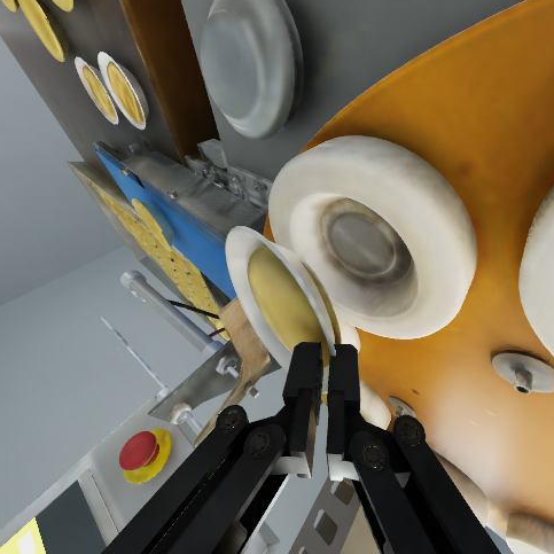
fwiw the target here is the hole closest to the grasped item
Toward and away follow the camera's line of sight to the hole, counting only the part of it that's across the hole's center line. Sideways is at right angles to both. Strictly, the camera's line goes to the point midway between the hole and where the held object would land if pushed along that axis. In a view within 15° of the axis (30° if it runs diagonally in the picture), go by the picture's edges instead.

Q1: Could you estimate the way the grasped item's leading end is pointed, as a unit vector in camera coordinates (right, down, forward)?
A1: [0.72, -0.40, 0.57]
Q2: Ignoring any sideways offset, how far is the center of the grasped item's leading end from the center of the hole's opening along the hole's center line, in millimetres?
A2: 26.5 mm
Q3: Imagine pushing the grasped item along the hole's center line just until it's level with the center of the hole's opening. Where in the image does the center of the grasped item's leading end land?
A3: (333, 263)
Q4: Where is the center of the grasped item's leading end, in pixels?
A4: (298, 296)
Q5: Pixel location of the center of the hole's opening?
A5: (345, 263)
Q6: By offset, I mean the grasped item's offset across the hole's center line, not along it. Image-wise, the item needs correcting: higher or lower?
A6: Lower
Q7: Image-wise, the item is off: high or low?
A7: High
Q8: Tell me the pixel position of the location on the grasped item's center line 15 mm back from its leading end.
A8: (270, 314)
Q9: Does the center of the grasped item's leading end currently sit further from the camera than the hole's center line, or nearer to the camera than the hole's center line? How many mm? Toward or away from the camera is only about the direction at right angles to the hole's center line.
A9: further, 7.3 mm
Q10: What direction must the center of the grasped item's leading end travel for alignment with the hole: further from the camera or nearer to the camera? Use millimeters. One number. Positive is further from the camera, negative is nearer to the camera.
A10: -7.3
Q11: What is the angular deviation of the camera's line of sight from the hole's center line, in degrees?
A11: 52.4 degrees
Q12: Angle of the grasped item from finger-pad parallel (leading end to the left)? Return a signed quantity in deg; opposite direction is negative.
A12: -41.5
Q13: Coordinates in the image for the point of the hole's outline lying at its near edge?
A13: (388, 222)
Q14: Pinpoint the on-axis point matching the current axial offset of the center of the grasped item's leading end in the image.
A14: (311, 298)
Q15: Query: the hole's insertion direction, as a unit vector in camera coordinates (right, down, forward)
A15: [0.60, -0.56, 0.57]
